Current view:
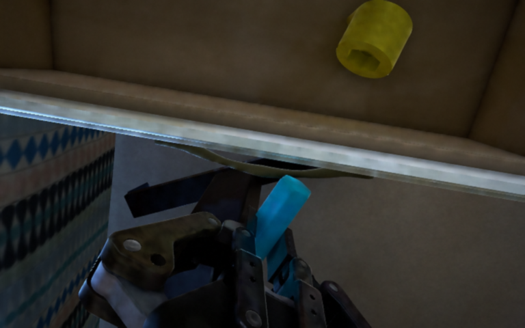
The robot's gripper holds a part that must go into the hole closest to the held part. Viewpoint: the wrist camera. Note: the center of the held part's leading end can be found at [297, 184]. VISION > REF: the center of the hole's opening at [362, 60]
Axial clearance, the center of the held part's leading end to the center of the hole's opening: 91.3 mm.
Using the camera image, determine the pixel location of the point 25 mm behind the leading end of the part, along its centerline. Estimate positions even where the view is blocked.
[276, 214]
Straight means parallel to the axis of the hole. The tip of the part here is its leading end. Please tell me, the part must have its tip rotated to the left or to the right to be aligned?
To the left.
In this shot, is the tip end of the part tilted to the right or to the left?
It's tilted to the right.
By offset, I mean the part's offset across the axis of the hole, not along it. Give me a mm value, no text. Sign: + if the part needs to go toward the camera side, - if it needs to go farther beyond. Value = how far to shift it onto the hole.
-3
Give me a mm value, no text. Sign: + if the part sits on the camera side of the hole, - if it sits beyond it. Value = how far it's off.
3
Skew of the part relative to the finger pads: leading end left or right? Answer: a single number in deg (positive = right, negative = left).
-1
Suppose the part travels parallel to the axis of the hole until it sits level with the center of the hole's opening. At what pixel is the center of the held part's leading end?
[363, 58]
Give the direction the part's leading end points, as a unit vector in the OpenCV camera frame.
[0.50, -0.80, -0.31]
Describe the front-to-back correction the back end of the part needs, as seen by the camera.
Leaning toward the camera
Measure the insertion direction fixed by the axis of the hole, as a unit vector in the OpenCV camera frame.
[0.48, -0.87, 0.10]
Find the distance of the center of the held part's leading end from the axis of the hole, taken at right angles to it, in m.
0.003
